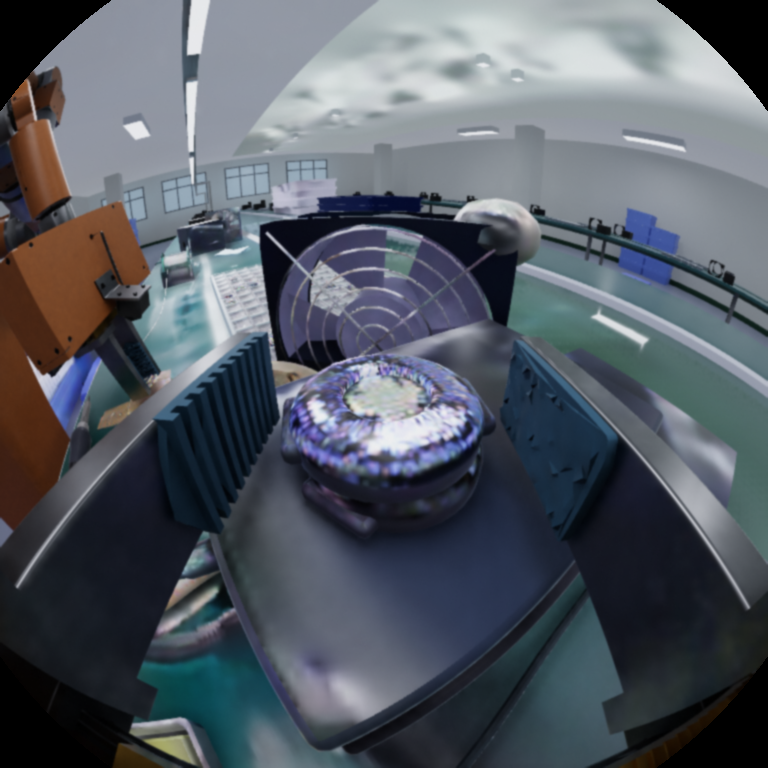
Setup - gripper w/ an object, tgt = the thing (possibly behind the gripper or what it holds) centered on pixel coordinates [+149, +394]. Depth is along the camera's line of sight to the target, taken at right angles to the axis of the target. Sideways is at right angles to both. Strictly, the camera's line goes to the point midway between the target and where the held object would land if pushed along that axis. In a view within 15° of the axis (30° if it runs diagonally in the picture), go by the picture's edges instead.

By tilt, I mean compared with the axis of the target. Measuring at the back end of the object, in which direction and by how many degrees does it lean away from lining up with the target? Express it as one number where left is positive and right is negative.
+18°
